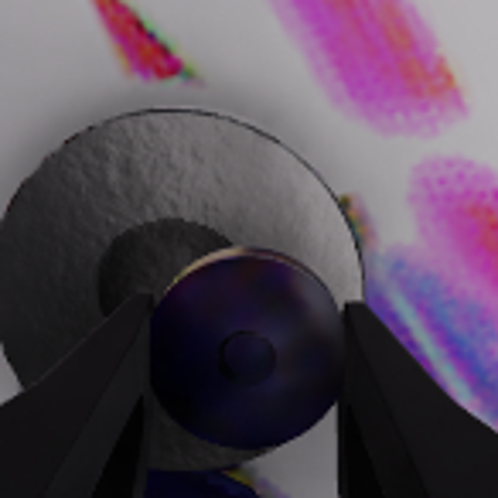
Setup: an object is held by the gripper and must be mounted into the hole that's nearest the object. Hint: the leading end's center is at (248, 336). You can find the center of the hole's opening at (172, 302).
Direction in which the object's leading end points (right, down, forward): [0.03, 0.04, 1.00]
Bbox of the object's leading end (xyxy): [155, 245, 342, 423]
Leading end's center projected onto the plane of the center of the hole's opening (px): (250, 309)
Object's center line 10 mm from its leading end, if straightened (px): (246, 359)
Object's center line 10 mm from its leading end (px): (246, 355)
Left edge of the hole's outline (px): (90, 279)
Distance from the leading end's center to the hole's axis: 13.0 mm
